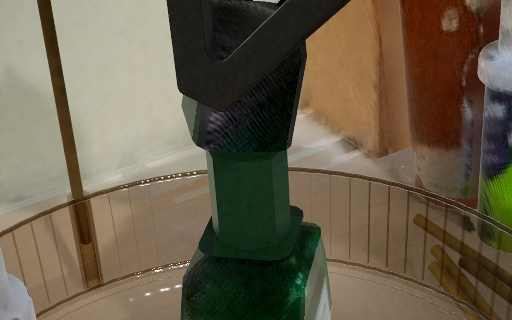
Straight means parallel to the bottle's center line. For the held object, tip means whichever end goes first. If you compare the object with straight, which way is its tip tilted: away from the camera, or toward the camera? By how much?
Away from the camera, 4 degrees
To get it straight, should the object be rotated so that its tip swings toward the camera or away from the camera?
Toward the camera
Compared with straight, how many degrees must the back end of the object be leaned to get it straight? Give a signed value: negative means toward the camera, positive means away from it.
+4°
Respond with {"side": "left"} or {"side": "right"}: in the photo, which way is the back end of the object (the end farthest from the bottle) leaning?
{"side": "right"}
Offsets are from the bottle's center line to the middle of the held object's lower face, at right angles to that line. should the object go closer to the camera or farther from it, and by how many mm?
closer to the camera, 1.4 mm
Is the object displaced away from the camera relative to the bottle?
Yes
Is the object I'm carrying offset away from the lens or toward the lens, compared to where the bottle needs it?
It's offset away from the lens.
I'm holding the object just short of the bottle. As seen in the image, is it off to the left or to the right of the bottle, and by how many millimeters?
To the left, 2.5 mm
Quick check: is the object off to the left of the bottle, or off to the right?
It's off to the left.
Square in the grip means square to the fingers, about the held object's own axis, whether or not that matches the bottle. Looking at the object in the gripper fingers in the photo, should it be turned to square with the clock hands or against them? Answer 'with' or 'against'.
with
